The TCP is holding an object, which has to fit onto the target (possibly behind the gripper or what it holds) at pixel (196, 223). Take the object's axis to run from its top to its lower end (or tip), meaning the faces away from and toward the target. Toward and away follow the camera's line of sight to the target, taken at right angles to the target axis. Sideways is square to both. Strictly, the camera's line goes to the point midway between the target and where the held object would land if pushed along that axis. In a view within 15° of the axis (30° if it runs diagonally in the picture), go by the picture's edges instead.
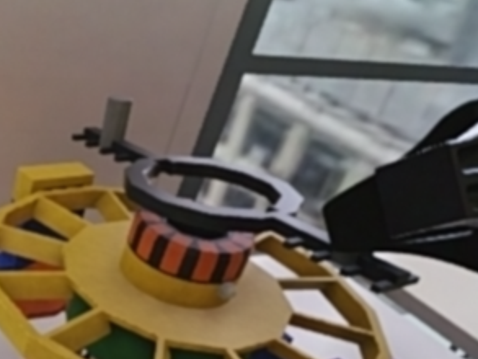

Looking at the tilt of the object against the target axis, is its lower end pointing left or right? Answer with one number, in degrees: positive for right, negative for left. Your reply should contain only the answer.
5

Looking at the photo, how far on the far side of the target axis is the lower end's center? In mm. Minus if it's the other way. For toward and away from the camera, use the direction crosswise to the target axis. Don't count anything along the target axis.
-1

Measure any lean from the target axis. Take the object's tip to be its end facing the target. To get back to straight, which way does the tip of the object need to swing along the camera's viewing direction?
Away from the camera

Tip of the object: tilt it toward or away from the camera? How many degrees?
Away, 2°

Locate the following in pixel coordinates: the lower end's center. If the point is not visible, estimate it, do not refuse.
[206, 198]

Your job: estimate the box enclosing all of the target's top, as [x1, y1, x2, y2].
[139, 197, 255, 253]

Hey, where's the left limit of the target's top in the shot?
[140, 205]

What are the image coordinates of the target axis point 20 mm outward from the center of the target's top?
[210, 188]

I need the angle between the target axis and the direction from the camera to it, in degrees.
67 degrees

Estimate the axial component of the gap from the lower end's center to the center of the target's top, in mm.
15 mm

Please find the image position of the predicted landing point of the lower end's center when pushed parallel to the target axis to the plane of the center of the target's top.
[196, 223]

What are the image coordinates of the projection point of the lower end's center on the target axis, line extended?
[206, 197]
